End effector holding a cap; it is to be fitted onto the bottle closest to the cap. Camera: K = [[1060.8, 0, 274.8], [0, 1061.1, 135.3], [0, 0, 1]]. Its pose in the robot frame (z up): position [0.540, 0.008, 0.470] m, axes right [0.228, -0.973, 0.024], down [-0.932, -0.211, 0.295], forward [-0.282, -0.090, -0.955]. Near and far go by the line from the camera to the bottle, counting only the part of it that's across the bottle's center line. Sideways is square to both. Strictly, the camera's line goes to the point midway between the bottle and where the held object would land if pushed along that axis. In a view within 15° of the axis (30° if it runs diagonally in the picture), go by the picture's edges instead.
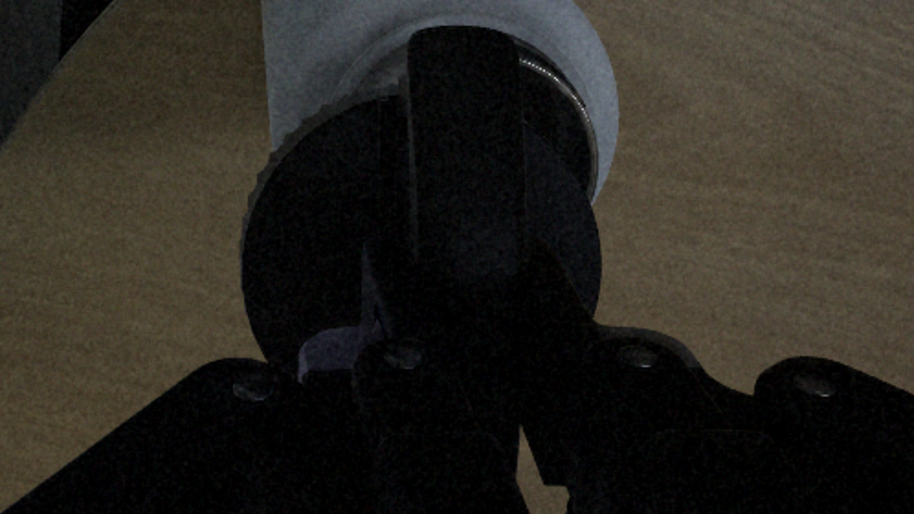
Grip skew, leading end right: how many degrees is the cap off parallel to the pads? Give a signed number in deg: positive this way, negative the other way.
-1
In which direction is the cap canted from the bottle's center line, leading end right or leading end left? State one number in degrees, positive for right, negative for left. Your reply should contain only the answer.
-5
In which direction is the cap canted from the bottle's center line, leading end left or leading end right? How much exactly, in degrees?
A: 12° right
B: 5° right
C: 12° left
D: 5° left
D
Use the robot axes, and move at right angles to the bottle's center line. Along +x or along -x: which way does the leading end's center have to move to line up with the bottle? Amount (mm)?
12 mm +x
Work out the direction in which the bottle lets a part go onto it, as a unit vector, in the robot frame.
[0.00, 0.00, -1.00]
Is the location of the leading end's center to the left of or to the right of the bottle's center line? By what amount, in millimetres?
20 mm left
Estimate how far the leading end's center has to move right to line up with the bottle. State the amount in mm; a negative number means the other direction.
+20
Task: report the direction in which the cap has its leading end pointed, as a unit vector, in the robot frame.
[-0.18, -0.04, -0.98]
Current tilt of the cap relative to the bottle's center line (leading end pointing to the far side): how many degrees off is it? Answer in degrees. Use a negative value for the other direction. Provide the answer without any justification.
+9
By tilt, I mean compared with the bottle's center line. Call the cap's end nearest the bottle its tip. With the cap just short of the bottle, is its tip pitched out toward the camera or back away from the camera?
Back away from the camera
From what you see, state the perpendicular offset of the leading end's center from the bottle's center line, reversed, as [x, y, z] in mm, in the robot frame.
[11.7, -16.2, 0.0]
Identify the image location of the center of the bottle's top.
(473, 174)
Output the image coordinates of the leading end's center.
(406, 248)
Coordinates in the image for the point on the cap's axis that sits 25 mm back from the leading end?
(426, 278)
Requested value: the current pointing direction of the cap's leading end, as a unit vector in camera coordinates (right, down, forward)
[-0.03, -0.11, 0.99]
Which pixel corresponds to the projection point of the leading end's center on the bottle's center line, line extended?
(497, 212)
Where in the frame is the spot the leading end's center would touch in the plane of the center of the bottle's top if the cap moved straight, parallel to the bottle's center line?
(391, 207)
